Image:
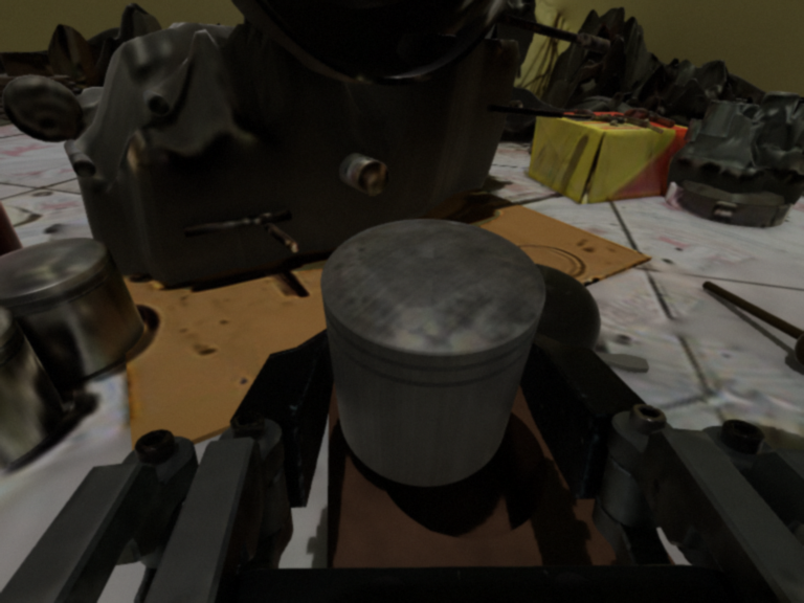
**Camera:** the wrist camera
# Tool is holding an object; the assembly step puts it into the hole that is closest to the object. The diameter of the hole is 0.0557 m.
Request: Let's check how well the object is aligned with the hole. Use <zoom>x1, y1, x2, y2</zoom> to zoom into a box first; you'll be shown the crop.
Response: <zoom>210, 163, 650, 603</zoom>
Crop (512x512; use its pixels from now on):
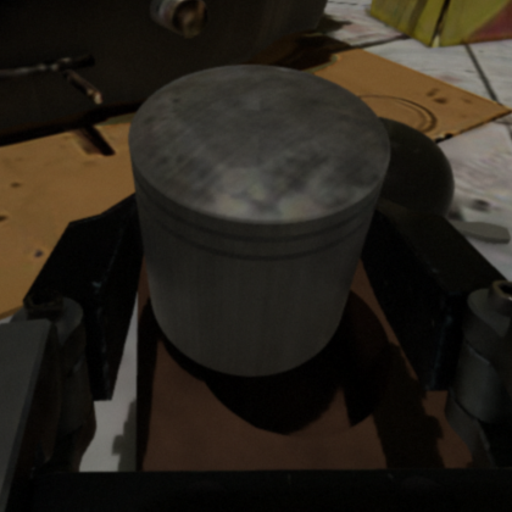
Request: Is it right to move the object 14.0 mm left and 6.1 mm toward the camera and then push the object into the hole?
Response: No. That move goes the wrong way. Tilt the object's upper end 8 degrees away from the camera, pivoting on its bottom. Shift the object 14.0 mm right and 6.1 mm toward the camera. Then guide it straight in.
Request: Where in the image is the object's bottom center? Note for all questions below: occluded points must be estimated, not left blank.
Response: (246, 281)
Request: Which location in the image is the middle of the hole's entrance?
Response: (290, 336)
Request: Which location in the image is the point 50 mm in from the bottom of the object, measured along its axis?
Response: (257, 141)
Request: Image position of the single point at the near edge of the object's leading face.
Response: (230, 374)
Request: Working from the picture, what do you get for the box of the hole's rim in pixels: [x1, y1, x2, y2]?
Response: [191, 265, 391, 436]
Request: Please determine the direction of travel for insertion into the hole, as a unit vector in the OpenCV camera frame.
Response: [-0.03, 0.85, 0.53]
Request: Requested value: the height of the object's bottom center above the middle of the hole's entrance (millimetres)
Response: 12.3 mm
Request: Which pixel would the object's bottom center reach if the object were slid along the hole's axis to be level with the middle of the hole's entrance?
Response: (244, 311)
